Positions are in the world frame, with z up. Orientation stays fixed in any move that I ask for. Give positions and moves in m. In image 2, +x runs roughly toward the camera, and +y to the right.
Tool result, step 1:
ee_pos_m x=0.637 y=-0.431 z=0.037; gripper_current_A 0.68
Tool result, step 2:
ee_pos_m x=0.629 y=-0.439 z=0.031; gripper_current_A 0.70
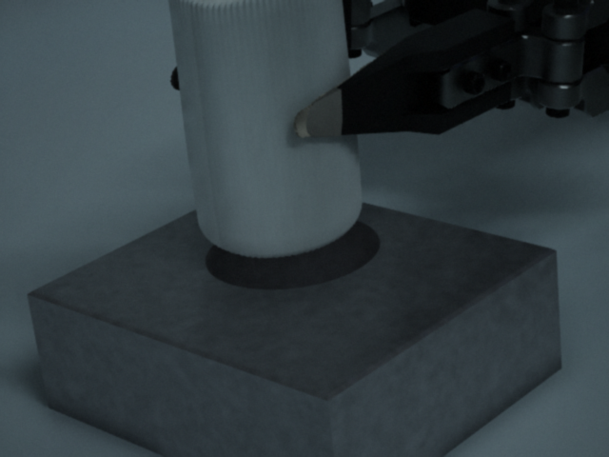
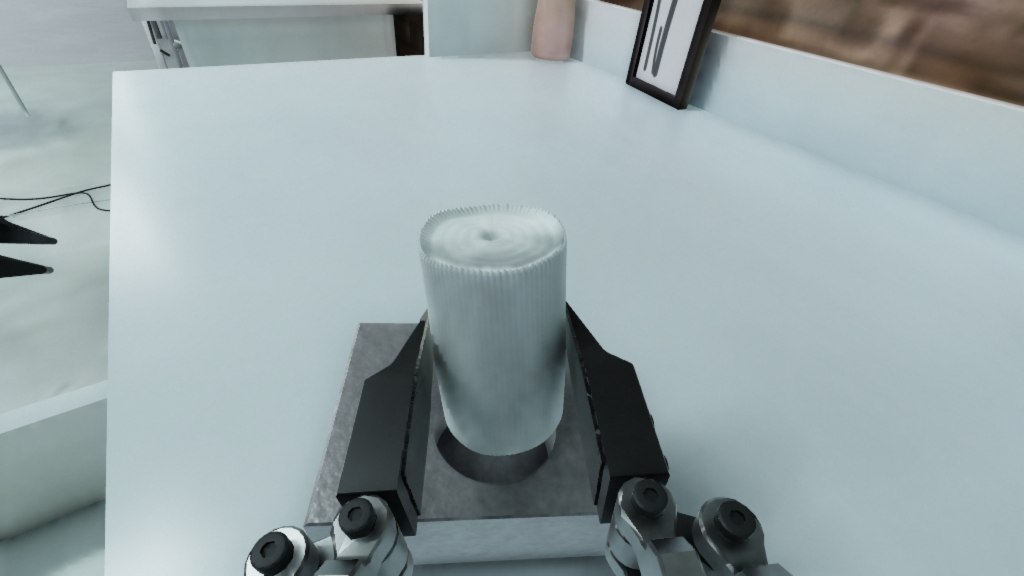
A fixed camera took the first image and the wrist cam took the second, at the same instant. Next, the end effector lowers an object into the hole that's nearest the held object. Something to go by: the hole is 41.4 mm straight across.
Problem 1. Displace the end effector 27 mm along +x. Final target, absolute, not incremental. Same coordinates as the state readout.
x=0.656 y=-0.439 z=0.031
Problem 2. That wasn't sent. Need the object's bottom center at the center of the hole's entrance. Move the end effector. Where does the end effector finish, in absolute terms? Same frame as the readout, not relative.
x=0.630 y=-0.441 z=0.023
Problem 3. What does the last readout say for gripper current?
0.70 A
